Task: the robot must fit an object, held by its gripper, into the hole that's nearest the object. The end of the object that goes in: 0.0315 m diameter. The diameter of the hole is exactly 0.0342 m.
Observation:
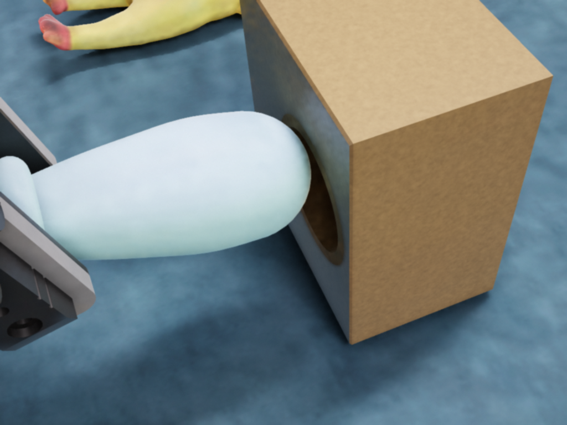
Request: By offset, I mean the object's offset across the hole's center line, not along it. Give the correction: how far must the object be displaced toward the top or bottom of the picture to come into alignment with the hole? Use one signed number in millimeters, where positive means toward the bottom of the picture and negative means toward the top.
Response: +6.8 mm
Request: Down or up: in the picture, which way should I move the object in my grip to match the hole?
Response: down
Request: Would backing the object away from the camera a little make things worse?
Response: No
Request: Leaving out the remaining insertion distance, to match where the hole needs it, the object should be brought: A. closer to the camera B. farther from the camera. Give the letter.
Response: B
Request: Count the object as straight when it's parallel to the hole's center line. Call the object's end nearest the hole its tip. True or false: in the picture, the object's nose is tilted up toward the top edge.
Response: False
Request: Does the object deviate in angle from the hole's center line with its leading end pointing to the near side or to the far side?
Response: far side
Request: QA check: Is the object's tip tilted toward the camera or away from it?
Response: The tip is tilted 10° away from the camera.
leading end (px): (304, 163)
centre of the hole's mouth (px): (310, 190)
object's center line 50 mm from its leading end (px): (99, 206)
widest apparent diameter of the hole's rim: 133 px
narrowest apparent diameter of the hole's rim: 30 px
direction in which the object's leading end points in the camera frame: [0.91, -0.21, 0.35]
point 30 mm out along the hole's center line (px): (200, 228)
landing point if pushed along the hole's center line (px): (310, 161)
